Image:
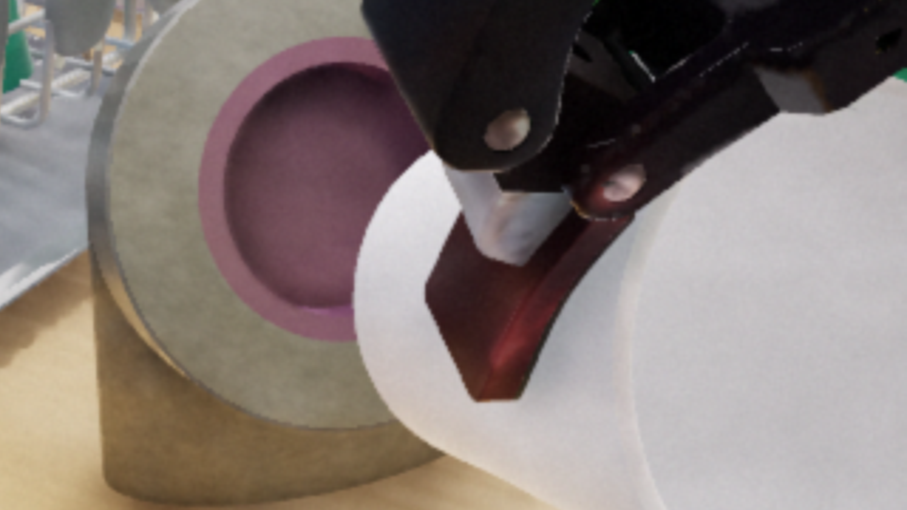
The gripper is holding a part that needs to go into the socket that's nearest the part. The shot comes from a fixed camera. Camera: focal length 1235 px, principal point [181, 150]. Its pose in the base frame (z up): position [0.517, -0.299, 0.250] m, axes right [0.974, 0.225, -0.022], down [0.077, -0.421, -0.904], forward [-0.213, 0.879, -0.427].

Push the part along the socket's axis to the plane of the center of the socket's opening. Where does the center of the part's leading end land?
[346, 256]
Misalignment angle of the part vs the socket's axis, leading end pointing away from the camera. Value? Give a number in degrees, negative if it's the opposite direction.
-5
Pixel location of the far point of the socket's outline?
[461, 209]
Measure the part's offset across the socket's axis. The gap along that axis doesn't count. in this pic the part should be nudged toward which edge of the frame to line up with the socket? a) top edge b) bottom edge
a
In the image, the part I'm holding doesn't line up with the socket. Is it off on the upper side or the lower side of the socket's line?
lower
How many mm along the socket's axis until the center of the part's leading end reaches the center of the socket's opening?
83 mm
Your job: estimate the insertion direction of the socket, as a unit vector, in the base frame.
[-0.43, 0.81, -0.41]
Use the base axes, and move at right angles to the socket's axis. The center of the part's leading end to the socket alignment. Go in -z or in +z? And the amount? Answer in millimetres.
+z, 16 mm
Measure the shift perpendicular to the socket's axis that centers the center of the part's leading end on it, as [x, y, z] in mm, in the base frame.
[-1.5, 7.1, 15.8]
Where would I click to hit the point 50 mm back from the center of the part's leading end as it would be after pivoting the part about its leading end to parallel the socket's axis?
[658, 333]
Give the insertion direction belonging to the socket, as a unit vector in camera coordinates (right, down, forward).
[-0.23, 0.00, 0.97]
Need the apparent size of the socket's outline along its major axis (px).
255 px
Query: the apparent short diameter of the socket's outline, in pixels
238 px
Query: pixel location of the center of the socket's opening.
[346, 189]
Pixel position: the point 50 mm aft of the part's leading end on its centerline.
[681, 325]
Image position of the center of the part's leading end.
[501, 294]
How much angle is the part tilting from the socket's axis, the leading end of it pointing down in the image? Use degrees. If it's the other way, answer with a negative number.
2
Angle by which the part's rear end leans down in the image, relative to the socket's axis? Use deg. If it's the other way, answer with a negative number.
-2
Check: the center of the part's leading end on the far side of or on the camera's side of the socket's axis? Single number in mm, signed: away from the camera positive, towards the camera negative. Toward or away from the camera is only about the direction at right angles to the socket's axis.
3
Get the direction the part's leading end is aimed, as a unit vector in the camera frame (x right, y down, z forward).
[-0.31, 0.02, 0.95]
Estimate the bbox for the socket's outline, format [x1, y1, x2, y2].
[223, 61, 463, 315]
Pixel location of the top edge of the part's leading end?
[524, 132]
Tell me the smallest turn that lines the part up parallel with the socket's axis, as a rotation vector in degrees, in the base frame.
[1, -2, -5]
